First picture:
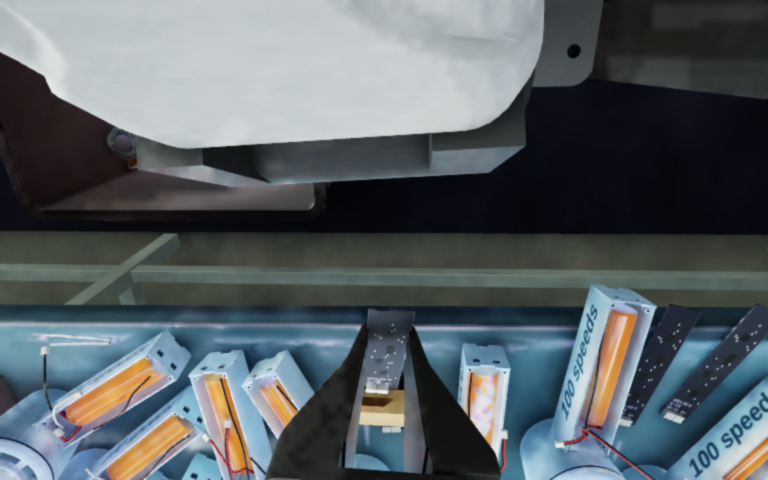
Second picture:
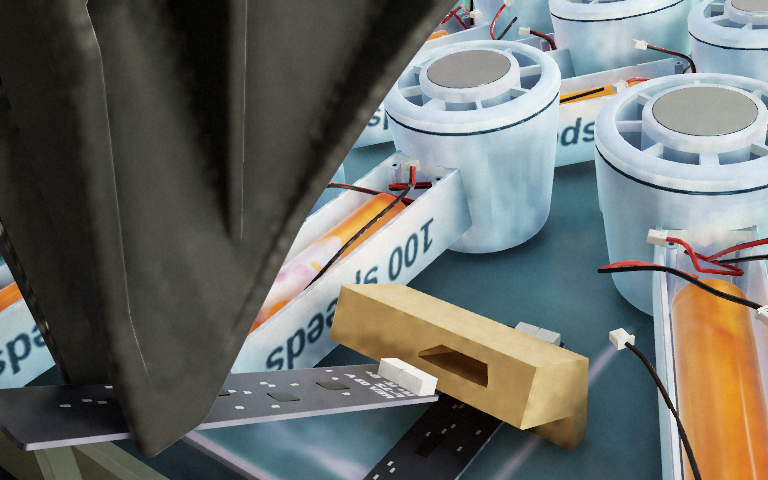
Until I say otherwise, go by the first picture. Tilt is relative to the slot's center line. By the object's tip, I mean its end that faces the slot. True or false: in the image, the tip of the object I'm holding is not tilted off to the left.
False

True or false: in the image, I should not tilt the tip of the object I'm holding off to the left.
True

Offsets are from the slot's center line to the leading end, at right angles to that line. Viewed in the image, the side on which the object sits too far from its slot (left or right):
Right

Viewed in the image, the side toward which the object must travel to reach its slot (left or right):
Left

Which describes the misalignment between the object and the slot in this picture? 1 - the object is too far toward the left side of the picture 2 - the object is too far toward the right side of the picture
2

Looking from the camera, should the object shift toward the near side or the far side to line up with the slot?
Near side

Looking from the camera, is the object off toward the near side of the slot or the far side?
Far side

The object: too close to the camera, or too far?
Too far
